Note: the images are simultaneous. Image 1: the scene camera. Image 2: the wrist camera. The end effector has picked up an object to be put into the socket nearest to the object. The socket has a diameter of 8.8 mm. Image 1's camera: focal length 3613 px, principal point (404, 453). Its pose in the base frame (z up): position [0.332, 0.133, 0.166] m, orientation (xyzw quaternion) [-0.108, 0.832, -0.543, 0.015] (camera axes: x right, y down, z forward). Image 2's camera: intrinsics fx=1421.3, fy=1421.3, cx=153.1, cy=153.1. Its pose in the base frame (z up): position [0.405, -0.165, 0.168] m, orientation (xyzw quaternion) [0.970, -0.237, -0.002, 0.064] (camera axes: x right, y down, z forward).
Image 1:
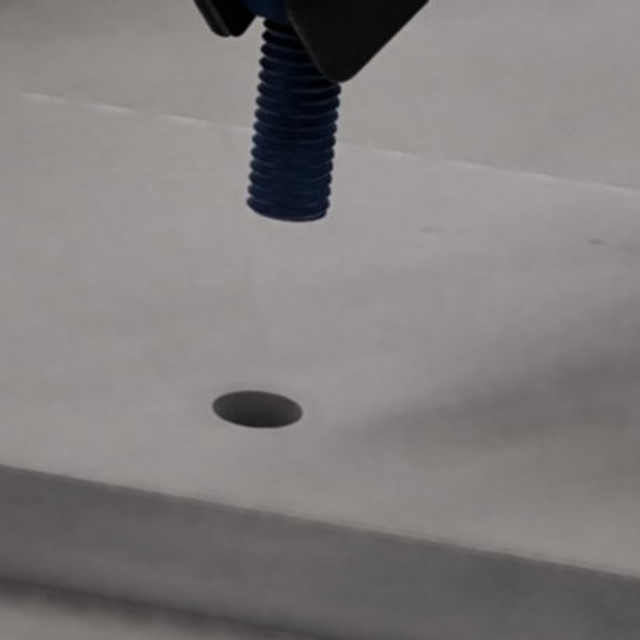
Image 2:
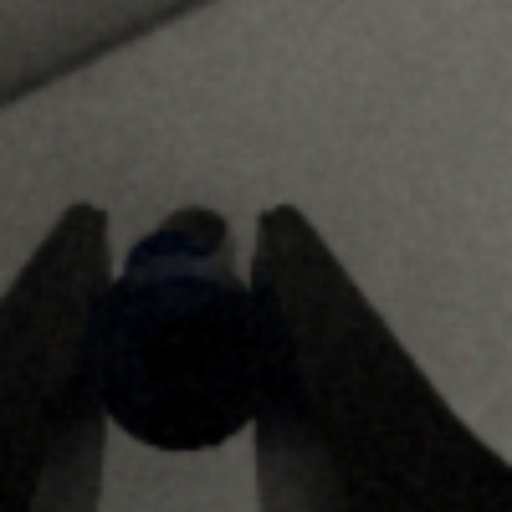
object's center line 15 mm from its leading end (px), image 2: (174, 313)
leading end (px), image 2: (168, 272)
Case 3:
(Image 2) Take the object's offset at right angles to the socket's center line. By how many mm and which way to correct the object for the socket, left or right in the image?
3.5 mm right
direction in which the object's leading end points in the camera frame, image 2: [-0.02, -0.13, 0.99]
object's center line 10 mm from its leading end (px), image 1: (296, 112)
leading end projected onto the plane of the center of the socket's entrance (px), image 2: (160, 227)
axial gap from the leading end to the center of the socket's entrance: 23.1 mm
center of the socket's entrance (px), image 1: (257, 408)
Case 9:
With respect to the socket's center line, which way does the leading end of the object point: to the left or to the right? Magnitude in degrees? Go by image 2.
0 degrees
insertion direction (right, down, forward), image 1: [-0.09, 0.91, 0.41]
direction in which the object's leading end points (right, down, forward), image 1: [-0.10, 0.91, 0.41]
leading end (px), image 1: (287, 209)
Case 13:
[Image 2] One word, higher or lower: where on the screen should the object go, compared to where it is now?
lower
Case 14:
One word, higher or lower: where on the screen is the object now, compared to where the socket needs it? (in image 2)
higher
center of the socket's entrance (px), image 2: (193, 249)
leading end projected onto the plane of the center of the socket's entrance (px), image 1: (268, 425)
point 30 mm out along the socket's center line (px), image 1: (281, 127)
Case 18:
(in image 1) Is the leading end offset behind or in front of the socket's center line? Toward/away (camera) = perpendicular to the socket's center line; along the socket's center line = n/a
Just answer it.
in front
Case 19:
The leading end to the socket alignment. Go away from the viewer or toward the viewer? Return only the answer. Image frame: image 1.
away
